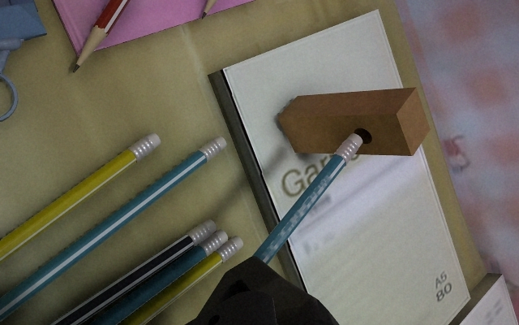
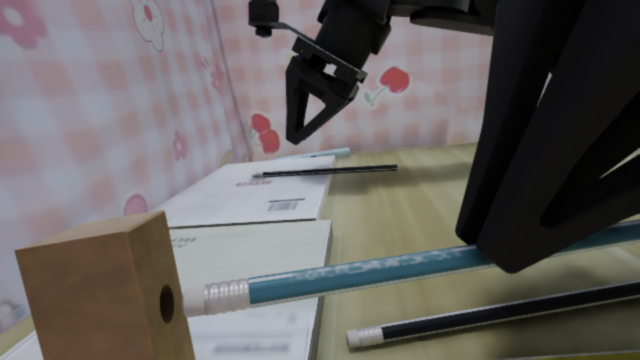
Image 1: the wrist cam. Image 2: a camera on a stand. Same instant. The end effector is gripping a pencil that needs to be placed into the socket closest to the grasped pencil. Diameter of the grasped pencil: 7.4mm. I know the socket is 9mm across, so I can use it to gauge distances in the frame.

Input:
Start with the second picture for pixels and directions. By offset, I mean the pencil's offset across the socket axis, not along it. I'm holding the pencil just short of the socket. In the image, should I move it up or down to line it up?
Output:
up

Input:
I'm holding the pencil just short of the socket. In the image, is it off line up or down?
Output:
down

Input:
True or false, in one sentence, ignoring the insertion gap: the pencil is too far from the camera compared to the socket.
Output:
False, it is not too far from the camera.

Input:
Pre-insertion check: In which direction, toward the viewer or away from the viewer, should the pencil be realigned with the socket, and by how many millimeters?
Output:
Away from the viewer, 2.0 mm

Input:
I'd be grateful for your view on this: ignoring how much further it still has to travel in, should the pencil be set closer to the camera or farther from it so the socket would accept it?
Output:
farther

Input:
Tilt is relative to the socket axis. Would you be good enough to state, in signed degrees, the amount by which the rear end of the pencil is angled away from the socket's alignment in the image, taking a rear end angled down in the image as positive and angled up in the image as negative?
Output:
+3°

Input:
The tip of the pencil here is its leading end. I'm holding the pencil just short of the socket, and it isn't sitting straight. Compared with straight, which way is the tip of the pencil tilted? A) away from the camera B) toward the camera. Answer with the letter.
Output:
B
